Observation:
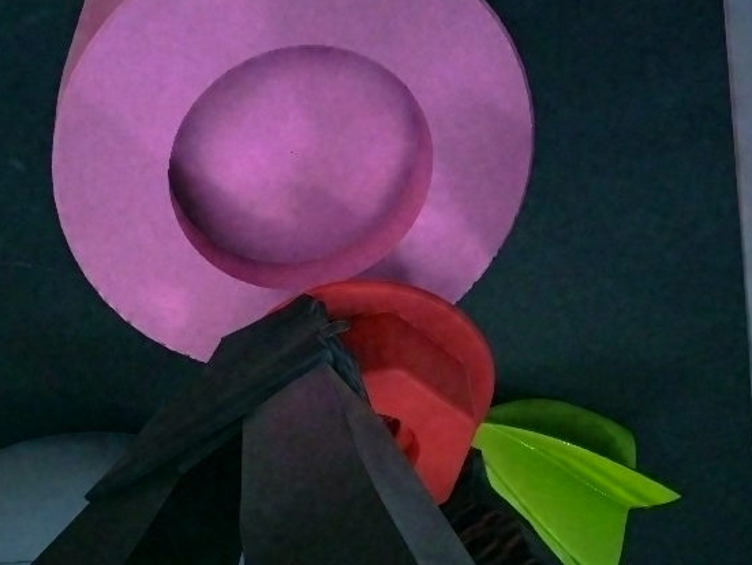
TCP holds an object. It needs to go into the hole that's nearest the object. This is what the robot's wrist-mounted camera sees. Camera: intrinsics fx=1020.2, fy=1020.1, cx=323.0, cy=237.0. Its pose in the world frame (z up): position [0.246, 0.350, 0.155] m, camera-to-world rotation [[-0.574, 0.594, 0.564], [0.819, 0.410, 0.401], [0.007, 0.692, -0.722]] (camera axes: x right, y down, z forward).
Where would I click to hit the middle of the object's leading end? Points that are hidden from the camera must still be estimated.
(362, 382)
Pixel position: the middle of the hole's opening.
(303, 175)
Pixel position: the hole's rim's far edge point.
(343, 280)
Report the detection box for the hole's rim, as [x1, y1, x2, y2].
[168, 45, 433, 289]
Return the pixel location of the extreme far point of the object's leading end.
(397, 470)
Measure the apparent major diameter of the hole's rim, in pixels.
268
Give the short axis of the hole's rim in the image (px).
239
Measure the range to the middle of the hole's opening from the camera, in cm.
13.5 cm
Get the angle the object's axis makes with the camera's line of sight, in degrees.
41
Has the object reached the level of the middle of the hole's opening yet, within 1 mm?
No
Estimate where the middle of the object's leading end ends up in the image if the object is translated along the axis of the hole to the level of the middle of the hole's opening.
(339, 321)
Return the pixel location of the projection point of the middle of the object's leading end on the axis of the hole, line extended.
(324, 226)
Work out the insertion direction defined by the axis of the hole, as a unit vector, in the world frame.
[0.31, 0.00, -0.95]
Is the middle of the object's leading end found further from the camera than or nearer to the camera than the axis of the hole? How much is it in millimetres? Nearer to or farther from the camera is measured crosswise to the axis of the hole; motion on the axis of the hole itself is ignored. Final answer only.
24.2 mm further
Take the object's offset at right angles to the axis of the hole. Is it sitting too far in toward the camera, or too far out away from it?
Too far out away from it
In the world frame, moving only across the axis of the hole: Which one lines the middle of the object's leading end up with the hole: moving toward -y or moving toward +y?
-y
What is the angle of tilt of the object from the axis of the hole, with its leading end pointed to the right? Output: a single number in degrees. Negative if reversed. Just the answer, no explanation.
11
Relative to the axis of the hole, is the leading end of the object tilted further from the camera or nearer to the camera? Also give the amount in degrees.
1° nearer
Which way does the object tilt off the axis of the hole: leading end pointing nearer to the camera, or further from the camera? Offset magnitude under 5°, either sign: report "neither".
neither
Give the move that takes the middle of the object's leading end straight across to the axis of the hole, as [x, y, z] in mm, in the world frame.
[-16.2, -17.3, -5.3]
